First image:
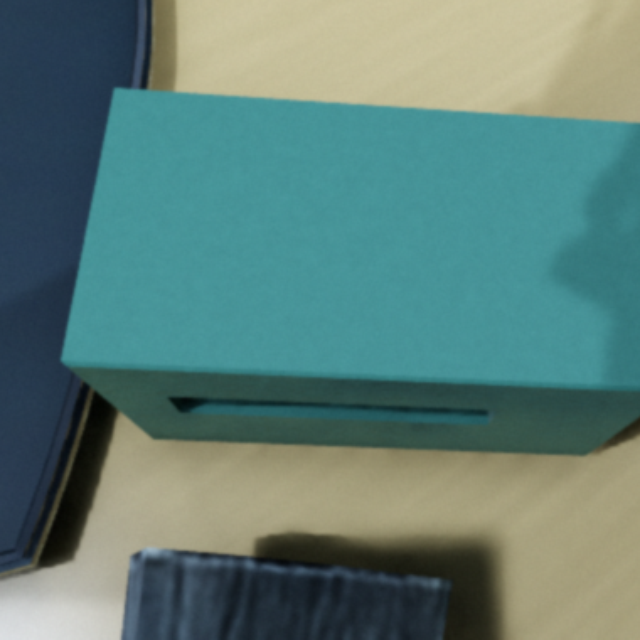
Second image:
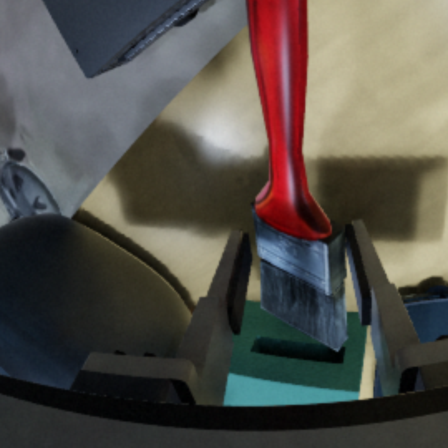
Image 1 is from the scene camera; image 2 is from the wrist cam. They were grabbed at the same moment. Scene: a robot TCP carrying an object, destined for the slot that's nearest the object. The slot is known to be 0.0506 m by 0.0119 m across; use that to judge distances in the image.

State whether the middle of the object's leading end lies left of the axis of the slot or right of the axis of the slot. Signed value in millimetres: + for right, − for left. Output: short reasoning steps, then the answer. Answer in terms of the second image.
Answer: Leading end at (302, 323), slot at (297, 350)
Gap along the axis ≈ 23.3 mm
Pushed straight in, it lands at (304, 349)
Its miss has a component of 6.7 px right
Scale that way ≈ 1.85 px/mm
Offset = 6.7 / 1.85 = 3.6 mm
Answer: 3.6

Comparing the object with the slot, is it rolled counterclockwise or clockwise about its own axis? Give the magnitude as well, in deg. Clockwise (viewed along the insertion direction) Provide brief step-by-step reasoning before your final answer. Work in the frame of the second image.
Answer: Across its leading end, its midline runs from (266, 302) to (342, 345)
Matched to the slot, that would run from (256, 316) to (350, 328)
So it's rolled about 25° clockwise
Answer: clockwise, 25 degrees

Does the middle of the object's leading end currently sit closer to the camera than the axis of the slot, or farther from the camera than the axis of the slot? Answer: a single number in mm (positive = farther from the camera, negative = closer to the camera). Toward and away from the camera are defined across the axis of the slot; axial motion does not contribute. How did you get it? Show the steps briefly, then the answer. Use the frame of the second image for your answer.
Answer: The second image: leading end at (302, 323), slot at (297, 350)
The first image: leading end at (300, 566), slot at (335, 411)
Let g be the gap along the axis, d the offset away from the second image's camera, and s the offset to the right in the second image
s ≈ 3.6 mm
In the second image it looks 13.5 mm out along the axis: 0.59 g + 0.81 d - 0.01 s = 13.5
In the first image it looks 23.0 mm out along the axis: 0.98 g + 0.19 d + 0.06 s = 23.0
Solving: g = 23.3 mm, d = -0.3 mm
Answer: -0.3

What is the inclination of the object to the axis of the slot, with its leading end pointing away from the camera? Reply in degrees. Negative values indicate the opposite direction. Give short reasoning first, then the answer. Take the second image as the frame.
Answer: If it were straight, the object would be seen about 40° from end-on
It's seen about 34° from end-on
Its tail end leans 40 - 34 = 6° closer to the camera, so its leading end points farther from the camera
Answer: 6

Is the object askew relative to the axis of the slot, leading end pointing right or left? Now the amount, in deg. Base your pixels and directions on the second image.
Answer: right, 1 degree

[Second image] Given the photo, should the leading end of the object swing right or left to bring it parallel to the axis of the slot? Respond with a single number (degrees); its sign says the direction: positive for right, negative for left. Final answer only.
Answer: -1

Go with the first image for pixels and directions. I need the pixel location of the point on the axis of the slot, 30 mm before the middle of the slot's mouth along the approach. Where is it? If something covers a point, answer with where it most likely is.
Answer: (320, 615)

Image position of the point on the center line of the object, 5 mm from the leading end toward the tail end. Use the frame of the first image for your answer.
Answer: (296, 601)

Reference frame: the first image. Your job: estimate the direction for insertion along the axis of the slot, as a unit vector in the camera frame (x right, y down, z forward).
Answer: [0.02, -0.92, 0.39]

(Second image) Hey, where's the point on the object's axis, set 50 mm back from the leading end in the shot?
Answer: (295, 254)

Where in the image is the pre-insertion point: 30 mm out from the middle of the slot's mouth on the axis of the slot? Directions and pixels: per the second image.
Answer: (294, 315)

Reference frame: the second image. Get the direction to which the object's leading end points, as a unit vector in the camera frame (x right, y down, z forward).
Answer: [0.09, 0.84, 0.53]

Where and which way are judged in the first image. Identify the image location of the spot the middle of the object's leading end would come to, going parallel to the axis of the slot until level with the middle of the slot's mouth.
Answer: (313, 411)
